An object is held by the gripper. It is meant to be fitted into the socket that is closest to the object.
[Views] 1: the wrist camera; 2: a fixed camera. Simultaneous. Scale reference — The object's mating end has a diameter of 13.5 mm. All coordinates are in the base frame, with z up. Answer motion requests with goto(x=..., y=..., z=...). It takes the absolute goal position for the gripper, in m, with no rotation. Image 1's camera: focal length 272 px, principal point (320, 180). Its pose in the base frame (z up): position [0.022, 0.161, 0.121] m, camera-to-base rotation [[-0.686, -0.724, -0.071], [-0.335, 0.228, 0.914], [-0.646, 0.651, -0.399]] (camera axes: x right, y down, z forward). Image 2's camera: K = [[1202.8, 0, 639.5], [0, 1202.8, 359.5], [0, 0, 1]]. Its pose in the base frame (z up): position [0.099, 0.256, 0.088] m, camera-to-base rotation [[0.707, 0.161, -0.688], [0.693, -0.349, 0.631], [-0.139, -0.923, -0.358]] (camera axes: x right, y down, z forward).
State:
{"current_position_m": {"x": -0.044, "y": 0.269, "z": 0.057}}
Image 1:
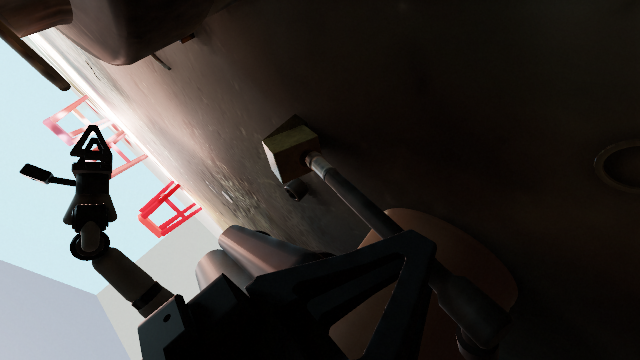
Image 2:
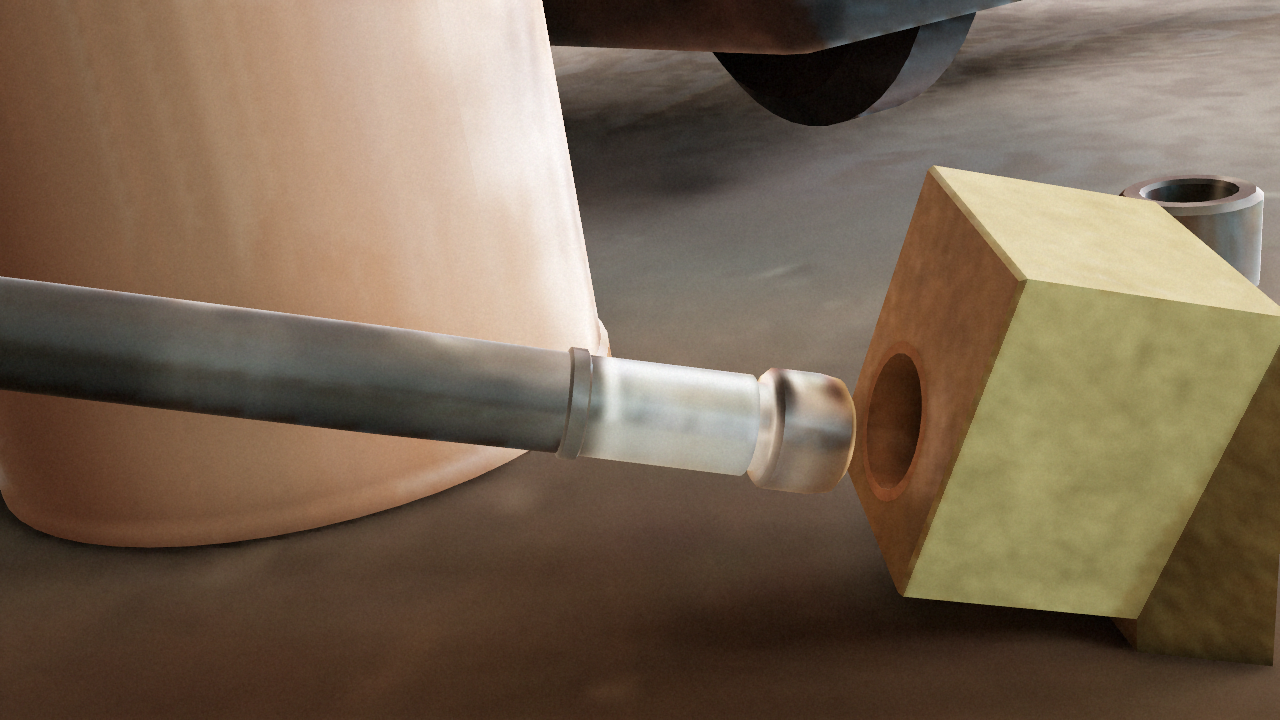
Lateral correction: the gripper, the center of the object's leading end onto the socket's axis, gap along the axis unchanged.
goto(x=-0.046, y=0.271, z=0.059)
